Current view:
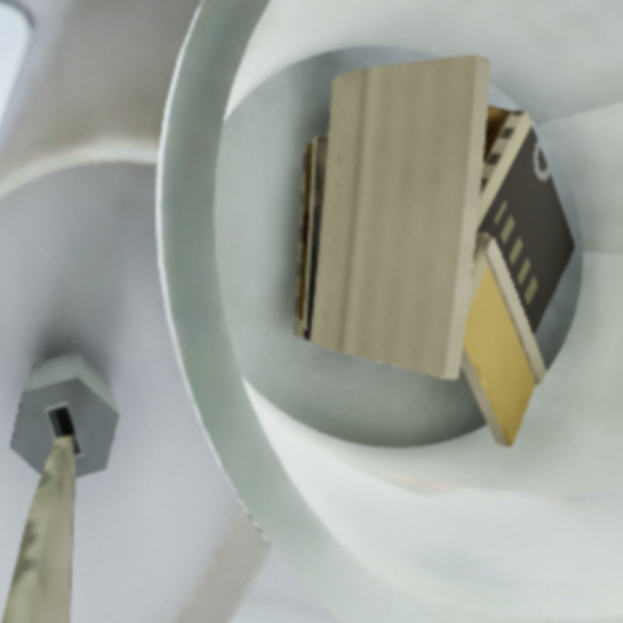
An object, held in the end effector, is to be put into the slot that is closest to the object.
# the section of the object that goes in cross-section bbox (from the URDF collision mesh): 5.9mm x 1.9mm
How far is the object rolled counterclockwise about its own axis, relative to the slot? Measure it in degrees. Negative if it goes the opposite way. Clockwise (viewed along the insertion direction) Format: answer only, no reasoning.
-5
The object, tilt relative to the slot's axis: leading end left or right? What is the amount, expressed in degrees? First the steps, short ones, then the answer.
Leading end at [64, 440]
30 mm back along its center line: [55, 531]
If it were straight, that would be at [62, 493]
The difference has a component of 6.5 px left
At about 10.26 px/mm, that's 6.5 / 10.26 = 0.6 mm
Its tail end leans asin(0.6 / 30) = 1° that way, so its leading end points right
Answer: 1° right
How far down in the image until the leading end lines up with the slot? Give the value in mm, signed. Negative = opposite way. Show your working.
Leading end at [64, 440], slot at [64, 432]
Gap along the axis ≈ 7.7 mm
Pushed straight in, it lands at [64, 430]
Its miss has a component of 1.7 px up in the image
Scale that way ≈ 7.38 px/mm
Offset = 1.7 / 7.38 = 0.2 mm
Answer: 0.2
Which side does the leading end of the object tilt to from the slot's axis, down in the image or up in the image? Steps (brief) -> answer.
Leading end at [64, 440]
30 mm back along its center line: [55, 531]
If it were straight, that would be at [62, 493]
The difference has a component of 38.1 px down in the image
At about 9.85 px/mm, that's 38.1 / 9.85 = 3.9 mm
Its tail end leans asin(3.9 / 30) = 7° that way, so its leading end points up in the image
Answer: up
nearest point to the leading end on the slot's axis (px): [64, 442]
